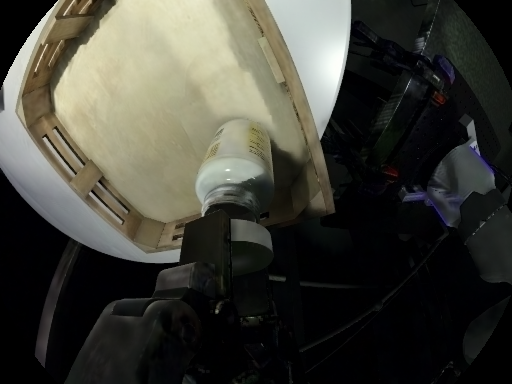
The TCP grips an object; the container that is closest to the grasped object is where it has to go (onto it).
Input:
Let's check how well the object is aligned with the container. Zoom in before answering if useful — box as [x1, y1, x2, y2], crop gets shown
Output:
[160, 160, 310, 310]
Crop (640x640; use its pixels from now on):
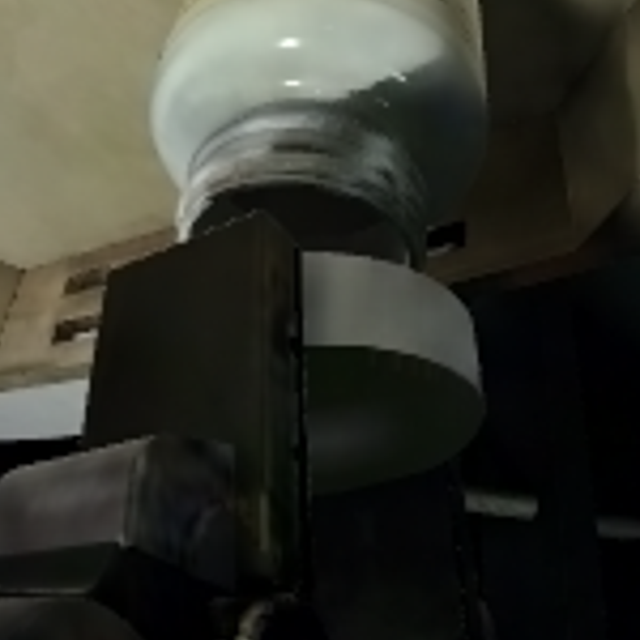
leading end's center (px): (312, 352)
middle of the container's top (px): (297, 262)
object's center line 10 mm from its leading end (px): (315, 424)
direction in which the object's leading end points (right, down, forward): [-0.11, -0.68, 0.72]
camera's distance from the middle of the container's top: 11.5 cm
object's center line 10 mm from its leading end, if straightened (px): (304, 424)
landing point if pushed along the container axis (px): (324, 241)
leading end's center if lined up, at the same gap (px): (283, 369)
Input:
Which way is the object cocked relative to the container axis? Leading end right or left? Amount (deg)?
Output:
7 degrees left
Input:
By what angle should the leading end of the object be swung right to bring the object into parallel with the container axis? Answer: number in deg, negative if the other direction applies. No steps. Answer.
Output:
7
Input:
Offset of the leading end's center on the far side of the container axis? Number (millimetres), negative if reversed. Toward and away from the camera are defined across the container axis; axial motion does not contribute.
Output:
-5
